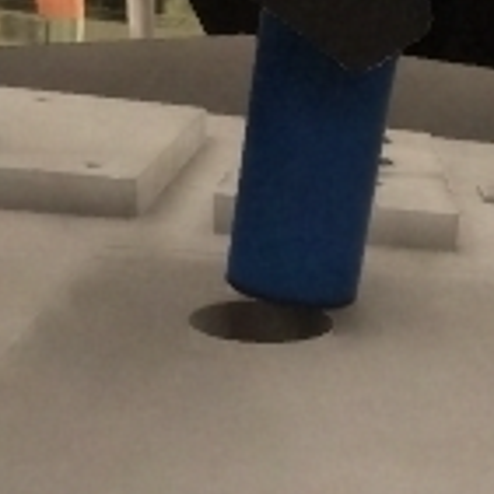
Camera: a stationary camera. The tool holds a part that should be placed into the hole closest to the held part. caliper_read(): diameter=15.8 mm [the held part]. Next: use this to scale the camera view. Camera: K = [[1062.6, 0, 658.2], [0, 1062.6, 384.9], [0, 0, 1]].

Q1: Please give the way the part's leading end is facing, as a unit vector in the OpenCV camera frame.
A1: [-0.24, 0.93, 0.28]
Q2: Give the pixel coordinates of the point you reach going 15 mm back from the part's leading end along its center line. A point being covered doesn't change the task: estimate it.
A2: (309, 175)
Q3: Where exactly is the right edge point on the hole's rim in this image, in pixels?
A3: (333, 322)
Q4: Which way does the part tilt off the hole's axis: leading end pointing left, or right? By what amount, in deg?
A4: 7° left
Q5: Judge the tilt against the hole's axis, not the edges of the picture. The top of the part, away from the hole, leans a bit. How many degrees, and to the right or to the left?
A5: 7° to the right
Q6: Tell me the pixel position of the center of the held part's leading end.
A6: (291, 291)
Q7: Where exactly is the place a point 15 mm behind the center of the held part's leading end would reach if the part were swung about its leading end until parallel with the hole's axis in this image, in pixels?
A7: (294, 173)
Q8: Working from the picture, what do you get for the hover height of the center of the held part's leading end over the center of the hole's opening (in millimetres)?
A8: 3.7
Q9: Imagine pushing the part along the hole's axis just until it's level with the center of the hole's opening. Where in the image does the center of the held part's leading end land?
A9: (291, 319)
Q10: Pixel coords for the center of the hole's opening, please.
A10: (262, 319)
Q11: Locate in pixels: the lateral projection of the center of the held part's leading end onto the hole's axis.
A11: (263, 291)
